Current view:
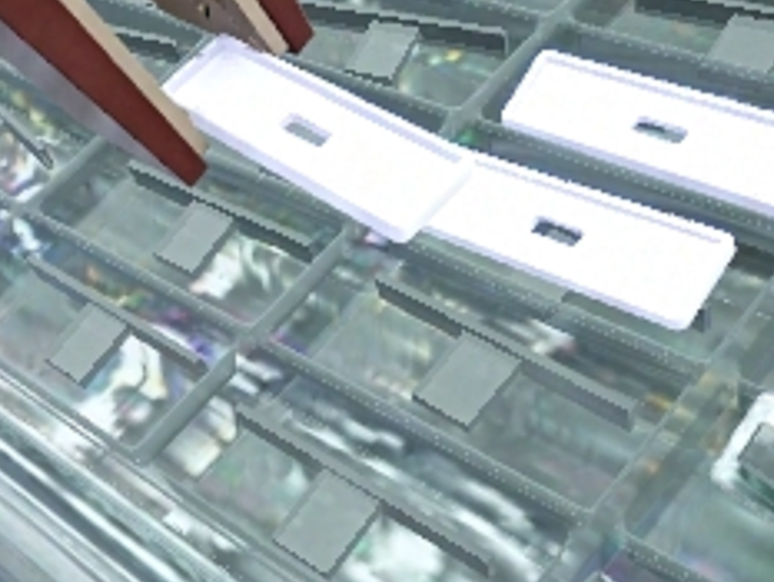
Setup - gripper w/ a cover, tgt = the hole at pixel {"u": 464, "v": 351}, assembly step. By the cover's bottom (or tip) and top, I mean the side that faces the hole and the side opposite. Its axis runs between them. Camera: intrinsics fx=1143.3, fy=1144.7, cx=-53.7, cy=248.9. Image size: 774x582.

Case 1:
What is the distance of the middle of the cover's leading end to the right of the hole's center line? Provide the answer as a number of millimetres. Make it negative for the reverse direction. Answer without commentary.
-15.0

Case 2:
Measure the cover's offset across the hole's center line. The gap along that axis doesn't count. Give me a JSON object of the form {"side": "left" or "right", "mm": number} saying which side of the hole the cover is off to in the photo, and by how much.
{"side": "left", "mm": 15.0}

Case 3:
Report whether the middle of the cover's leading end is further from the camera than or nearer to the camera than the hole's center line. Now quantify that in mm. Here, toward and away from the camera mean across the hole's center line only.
13.1 mm further

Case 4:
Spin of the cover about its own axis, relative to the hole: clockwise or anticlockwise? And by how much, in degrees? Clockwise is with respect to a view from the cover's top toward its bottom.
5° clockwise

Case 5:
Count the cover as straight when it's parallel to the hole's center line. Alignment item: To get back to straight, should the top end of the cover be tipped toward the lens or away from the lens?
The top end should be tipped 5° away from the lens.

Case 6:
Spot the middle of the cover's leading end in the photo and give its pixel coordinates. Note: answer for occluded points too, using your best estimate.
(306,138)

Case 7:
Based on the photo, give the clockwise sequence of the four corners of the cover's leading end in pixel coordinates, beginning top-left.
(159,108), (226,48), (479,175), (403,249)

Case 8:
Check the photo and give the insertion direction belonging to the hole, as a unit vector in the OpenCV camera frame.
[0.32, 0.66, 0.68]

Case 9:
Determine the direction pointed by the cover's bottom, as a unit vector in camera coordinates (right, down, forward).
[0.34, 0.59, 0.74]

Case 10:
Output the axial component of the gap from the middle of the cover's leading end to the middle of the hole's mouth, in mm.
24.5

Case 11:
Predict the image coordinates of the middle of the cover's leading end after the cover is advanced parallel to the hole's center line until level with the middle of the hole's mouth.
(326,275)
